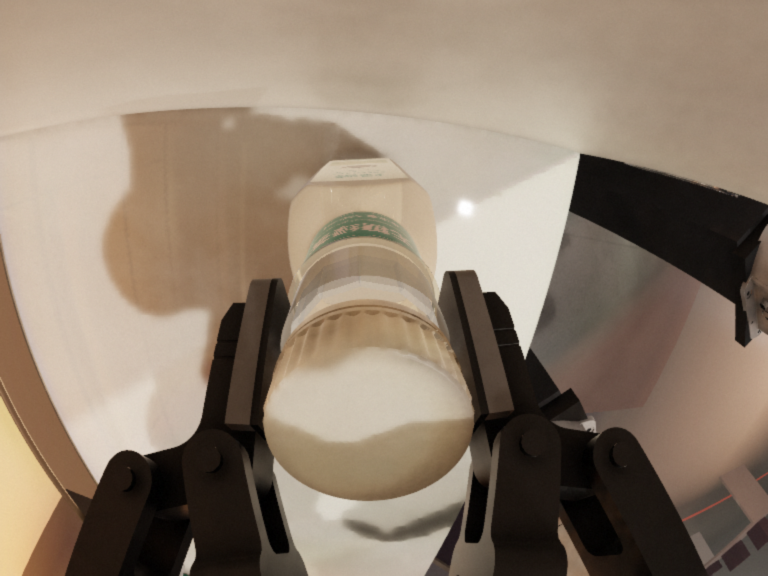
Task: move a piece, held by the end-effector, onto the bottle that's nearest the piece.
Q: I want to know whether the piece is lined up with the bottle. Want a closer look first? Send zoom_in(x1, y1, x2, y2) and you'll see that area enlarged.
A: zoom_in(220, 200, 520, 500)
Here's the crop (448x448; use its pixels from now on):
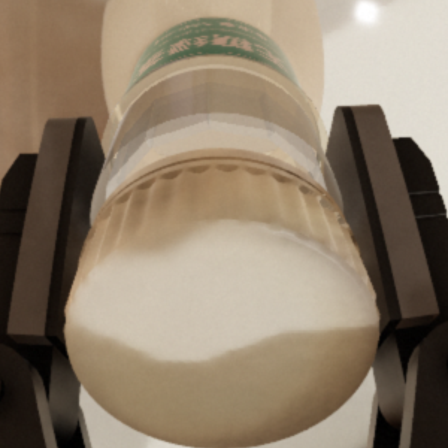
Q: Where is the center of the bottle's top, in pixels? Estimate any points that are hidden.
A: (217, 228)
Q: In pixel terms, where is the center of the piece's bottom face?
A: (220, 273)
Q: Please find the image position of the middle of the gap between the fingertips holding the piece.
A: (216, 169)
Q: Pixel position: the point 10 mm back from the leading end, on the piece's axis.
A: (222, 313)
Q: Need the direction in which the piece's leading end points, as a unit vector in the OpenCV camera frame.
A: [-0.06, -0.33, 0.94]
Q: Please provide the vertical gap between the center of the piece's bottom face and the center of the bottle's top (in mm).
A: 3
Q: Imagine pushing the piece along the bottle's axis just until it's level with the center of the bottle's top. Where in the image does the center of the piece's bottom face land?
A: (220, 259)
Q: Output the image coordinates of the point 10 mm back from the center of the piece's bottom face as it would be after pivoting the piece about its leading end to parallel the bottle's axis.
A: (222, 318)
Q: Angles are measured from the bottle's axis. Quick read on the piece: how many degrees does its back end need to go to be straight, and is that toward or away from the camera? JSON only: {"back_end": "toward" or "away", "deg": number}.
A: {"back_end": "away", "deg": 5}
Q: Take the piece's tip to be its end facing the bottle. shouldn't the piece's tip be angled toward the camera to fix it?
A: yes
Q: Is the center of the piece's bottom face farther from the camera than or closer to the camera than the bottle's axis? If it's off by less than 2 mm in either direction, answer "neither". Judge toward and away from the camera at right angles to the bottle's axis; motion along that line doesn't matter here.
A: Farther
